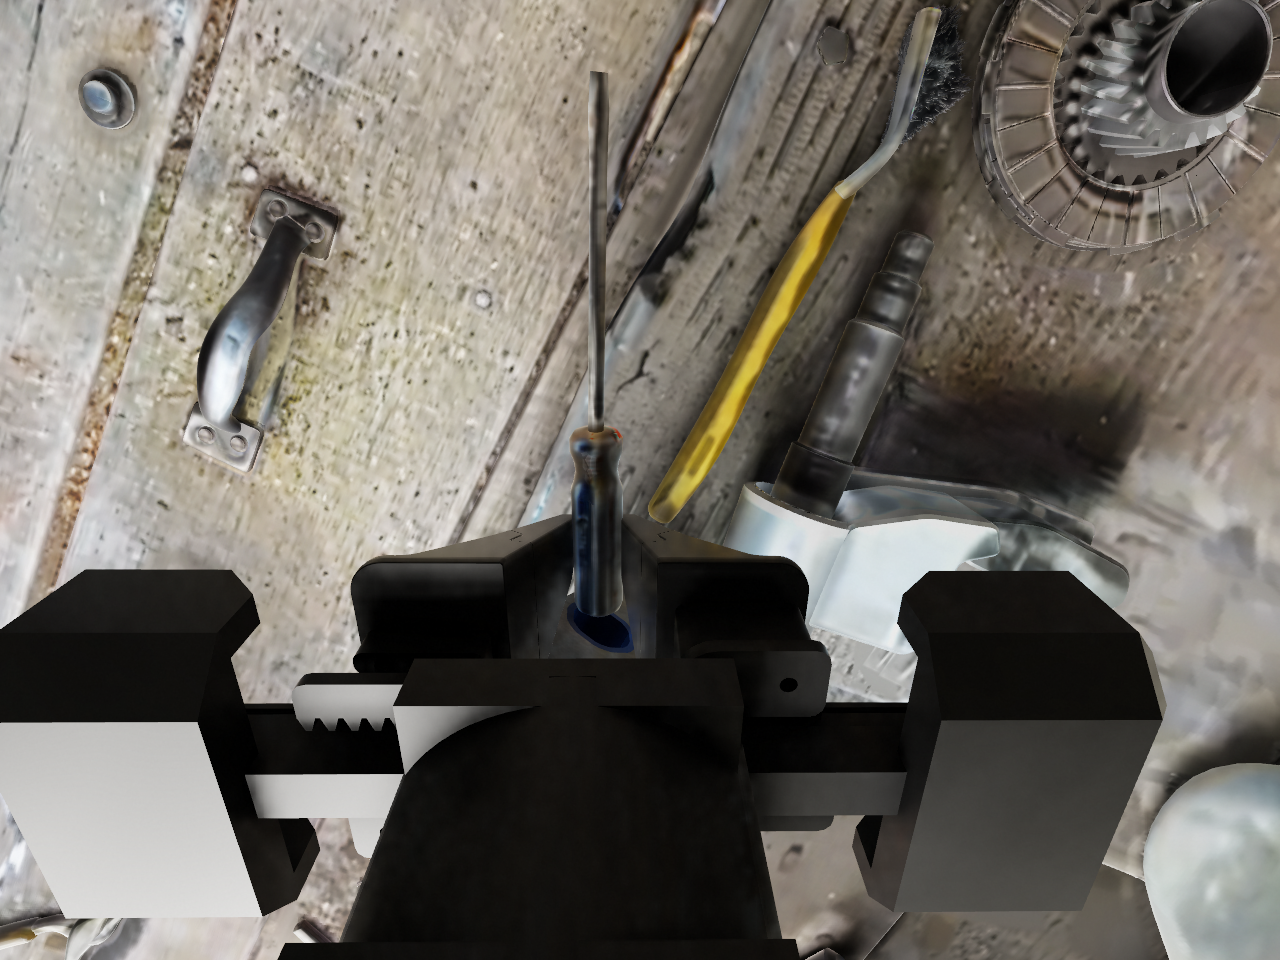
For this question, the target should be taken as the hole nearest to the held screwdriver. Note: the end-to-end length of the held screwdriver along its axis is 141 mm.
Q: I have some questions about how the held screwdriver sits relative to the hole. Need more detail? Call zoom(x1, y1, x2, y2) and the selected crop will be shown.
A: zoom(480, 470, 720, 710)
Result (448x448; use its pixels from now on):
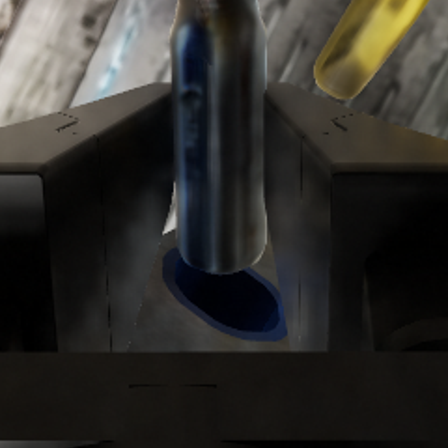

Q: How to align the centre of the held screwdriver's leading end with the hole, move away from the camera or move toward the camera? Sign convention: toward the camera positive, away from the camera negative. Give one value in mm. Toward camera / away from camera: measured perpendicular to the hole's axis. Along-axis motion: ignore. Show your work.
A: Leading end at (221, 260), hole at (227, 292)
Gap along the axis ≈ 5.0 mm
Pushed straight in, it lands at (207, 284)
Its miss has a component of 3.4 px toward the camera
Scale that way ≈ 2.87 px/mm
Offset = 3.4 / 2.87 = 1.2 mm
Final answer: -1.2

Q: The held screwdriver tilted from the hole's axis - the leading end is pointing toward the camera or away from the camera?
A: away

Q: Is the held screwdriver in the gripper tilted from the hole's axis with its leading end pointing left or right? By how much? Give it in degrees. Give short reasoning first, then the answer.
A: Leading end at (221, 260)
30 mm back along its center line: (220, 92)
If it were straight, that would be at (307, 106)
The difference has a component of 81.6 px left
At about 6.48 px/mm, that's 81.6 / 6.48 = 12.6 mm
Its rear end leans asin(12.6 / 30) = 25° that way, so its leading end points right
Final answer: right, 25 deg
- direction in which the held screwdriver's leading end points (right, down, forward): [-0.02, 0.93, 0.38]
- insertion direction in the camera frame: [-0.46, 0.85, 0.25]
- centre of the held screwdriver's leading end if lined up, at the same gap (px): (241, 267)
